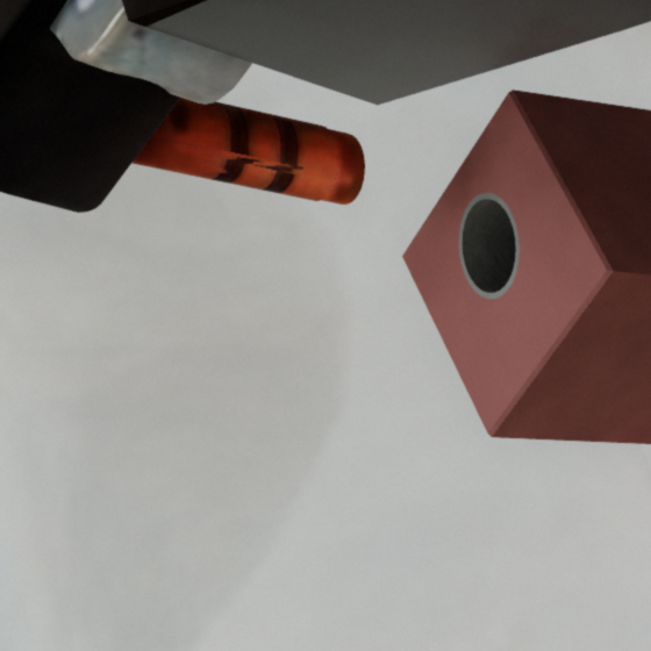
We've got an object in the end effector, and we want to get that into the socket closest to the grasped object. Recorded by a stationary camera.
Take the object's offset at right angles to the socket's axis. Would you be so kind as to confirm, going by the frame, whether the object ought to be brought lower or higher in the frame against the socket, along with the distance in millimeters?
Lower, 7.3 mm
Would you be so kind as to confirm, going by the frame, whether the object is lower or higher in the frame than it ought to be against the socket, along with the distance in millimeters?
Higher, 7.3 mm
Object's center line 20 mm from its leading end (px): (200, 137)
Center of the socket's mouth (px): (488, 245)
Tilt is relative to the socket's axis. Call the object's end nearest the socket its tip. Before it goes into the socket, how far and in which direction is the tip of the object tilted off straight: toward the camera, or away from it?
4.8° toward the camera
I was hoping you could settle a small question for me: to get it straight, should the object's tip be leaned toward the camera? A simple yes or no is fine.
No
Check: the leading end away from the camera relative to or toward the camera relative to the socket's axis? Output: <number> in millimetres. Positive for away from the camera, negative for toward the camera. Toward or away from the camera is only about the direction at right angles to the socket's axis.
4.1
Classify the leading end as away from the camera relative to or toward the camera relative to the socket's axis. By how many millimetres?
Away, 4.1 mm
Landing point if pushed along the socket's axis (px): (475, 184)
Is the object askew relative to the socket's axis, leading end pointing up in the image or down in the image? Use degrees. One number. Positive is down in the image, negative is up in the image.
4.9
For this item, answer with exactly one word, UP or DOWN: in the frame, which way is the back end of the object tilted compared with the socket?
UP
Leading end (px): (349, 170)
